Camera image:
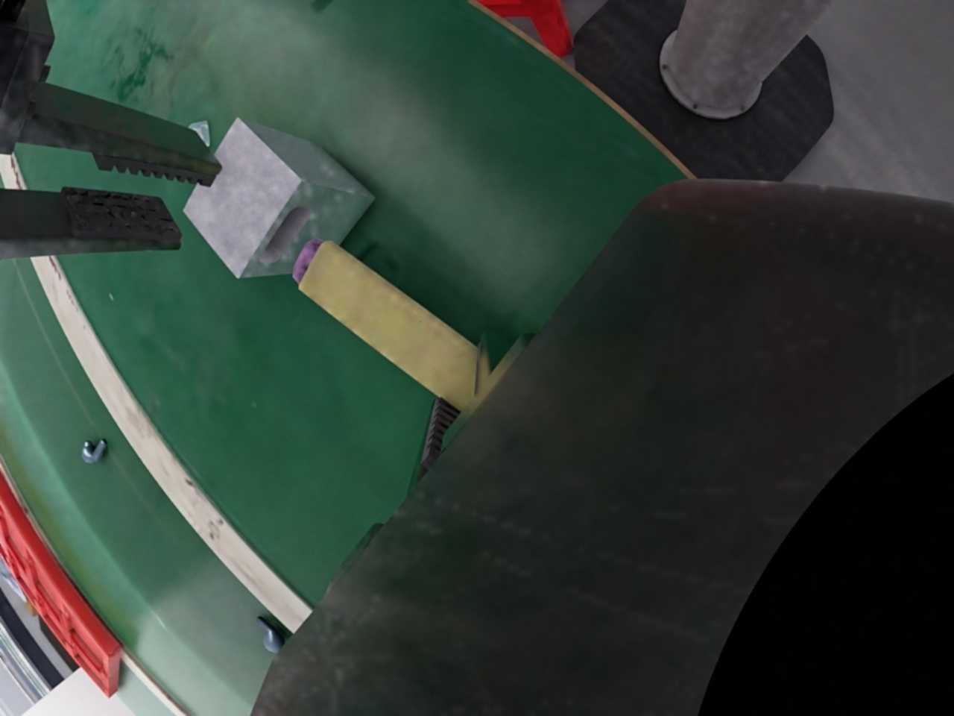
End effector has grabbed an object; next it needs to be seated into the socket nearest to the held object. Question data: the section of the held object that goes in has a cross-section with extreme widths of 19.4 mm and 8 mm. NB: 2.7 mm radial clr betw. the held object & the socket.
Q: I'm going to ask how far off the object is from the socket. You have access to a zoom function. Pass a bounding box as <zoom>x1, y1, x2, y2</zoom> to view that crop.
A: <zoom>230, 130, 530, 430</zoom>
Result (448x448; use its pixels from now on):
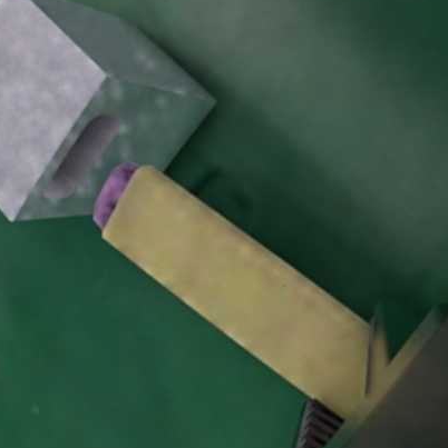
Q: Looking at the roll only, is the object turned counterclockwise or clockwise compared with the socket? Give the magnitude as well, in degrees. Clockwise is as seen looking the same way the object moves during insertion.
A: 0.4° counterclockwise
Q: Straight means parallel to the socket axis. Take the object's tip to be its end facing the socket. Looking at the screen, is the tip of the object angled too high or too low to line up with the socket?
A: Too low
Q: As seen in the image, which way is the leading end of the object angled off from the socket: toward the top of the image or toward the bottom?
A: bottom
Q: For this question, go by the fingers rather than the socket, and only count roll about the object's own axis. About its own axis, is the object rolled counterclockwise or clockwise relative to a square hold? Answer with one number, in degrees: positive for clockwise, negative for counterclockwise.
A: 1.1
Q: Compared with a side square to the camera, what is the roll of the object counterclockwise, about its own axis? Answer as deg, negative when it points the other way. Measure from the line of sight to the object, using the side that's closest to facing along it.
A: 21.1
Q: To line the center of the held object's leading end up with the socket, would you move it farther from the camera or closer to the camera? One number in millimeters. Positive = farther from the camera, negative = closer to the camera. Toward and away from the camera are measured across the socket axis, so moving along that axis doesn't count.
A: 2
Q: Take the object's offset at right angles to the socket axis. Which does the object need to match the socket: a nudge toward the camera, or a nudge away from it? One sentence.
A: It needs a nudge away from the camera.
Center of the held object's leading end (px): [108, 187]
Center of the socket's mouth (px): [82, 157]
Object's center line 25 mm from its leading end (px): [190, 249]
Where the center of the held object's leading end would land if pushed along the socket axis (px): [78, 156]
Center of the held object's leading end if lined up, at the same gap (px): [111, 188]
